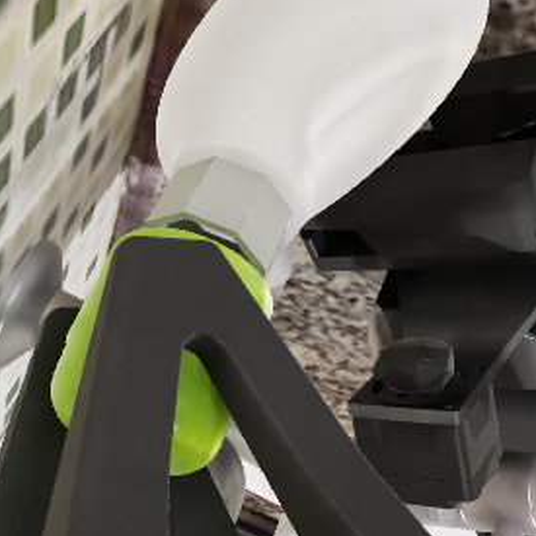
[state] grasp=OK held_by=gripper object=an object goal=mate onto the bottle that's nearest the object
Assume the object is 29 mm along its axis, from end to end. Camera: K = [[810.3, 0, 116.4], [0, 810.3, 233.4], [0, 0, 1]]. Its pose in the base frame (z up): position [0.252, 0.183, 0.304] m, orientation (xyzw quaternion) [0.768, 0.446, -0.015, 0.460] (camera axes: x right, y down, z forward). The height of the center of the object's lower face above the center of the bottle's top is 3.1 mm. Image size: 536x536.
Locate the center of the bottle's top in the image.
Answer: (201, 261)
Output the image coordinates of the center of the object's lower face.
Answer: (190, 282)
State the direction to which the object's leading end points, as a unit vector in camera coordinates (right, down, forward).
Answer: [0.39, -0.74, 0.56]
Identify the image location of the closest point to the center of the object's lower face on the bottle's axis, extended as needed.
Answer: (193, 276)
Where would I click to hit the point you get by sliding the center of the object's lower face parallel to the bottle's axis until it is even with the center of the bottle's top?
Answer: (198, 267)
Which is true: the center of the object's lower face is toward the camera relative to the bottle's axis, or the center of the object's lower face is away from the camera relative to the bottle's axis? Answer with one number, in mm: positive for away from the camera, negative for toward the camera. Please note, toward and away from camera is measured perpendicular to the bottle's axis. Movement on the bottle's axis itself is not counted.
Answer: +1.7
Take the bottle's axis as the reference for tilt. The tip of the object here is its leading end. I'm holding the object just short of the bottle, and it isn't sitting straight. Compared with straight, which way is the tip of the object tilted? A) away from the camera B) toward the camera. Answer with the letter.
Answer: B
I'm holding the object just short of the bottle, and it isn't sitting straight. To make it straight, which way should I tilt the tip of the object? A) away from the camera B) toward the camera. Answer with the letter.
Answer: A
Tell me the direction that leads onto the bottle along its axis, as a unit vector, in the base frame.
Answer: [0.00, 0.00, -1.00]
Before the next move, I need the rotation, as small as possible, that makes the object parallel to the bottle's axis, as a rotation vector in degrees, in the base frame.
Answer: [1, -4, 0]
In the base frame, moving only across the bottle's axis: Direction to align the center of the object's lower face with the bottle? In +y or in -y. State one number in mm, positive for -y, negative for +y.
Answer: -1.3
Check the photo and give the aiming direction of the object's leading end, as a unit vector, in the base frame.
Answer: [-0.07, -0.01, -1.00]
